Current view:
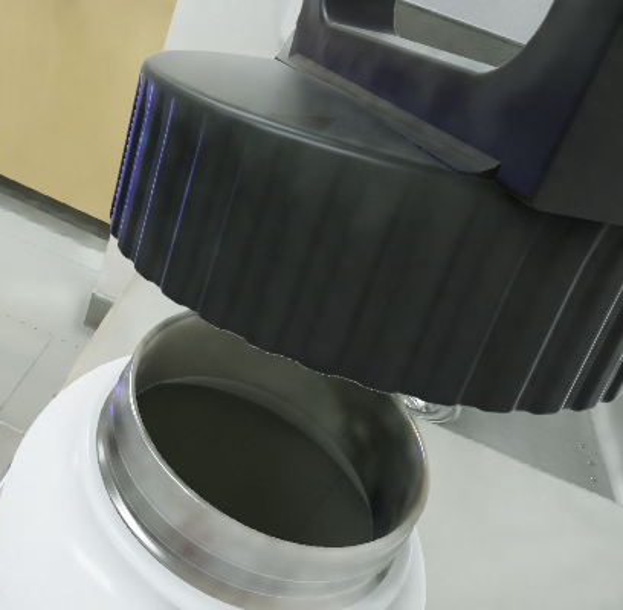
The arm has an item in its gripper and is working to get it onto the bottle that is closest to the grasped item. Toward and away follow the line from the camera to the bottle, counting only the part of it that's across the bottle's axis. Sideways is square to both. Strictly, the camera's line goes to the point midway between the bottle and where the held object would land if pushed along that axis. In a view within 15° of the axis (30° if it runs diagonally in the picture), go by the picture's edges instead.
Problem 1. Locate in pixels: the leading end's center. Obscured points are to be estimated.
[352, 266]
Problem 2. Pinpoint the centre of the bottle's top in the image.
[280, 408]
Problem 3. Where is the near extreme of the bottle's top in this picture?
[218, 519]
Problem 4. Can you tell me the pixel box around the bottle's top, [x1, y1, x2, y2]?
[128, 304, 433, 556]
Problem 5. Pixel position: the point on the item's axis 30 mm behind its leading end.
[435, 41]
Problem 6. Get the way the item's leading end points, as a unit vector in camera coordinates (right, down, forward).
[-0.19, 0.88, 0.44]
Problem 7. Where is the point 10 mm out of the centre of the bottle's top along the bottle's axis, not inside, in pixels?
[302, 370]
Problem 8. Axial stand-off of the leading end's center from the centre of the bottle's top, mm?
36.8 mm
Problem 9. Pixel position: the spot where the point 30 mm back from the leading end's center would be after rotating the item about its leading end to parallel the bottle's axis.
[470, 59]
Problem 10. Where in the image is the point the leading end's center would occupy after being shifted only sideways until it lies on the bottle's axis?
[374, 246]
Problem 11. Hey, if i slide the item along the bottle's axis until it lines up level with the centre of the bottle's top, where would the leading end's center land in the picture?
[258, 433]
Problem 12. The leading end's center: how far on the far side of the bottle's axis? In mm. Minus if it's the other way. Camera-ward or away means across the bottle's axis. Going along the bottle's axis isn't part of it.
-8.6
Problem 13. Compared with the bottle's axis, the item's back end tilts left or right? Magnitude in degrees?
Left, 9 deg
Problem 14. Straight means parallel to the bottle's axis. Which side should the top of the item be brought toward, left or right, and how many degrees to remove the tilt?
Right, 9°
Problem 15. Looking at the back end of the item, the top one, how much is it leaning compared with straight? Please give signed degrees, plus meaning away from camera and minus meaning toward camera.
+10°
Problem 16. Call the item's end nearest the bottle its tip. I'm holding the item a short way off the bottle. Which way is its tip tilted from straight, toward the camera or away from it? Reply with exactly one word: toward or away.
toward
